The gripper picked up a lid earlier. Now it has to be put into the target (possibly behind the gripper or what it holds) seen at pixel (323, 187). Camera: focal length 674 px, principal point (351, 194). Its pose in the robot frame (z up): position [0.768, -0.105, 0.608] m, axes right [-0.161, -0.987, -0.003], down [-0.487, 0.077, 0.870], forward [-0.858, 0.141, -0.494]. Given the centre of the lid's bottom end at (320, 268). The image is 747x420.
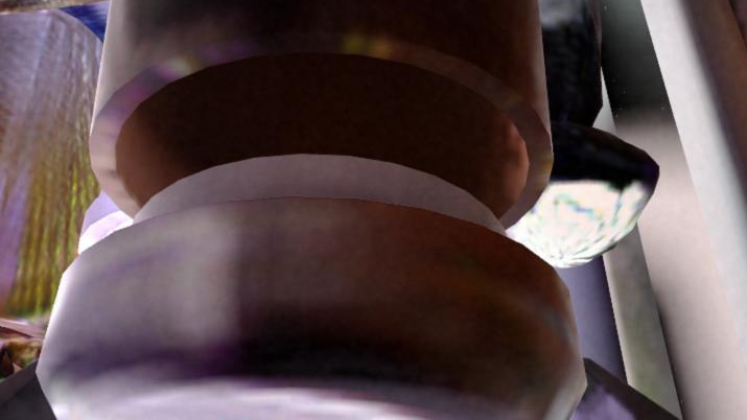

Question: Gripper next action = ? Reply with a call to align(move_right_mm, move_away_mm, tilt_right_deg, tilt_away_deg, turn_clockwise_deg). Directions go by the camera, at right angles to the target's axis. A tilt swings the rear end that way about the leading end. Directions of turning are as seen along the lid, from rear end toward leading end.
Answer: align(0.2, -5.6, 0, 5, 0)

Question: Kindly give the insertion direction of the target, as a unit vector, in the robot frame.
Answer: [0.00, 0.00, -1.00]

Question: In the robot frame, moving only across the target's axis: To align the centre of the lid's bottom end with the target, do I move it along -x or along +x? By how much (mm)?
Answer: +x, 5 mm

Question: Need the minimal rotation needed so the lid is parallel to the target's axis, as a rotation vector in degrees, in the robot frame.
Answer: [-1, -5, 0]
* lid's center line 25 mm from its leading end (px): (315, 410)
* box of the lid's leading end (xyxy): [127, 153, 508, 340]
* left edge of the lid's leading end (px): (131, 263)
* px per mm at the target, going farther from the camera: 2.8
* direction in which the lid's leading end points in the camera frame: [0.00, -0.82, 0.57]
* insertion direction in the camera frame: [0.00, -0.87, 0.49]

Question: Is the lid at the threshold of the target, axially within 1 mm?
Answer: no
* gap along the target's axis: 13 mm
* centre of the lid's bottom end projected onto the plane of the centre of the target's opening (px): (321, 202)
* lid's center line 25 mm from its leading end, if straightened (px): (316, 414)
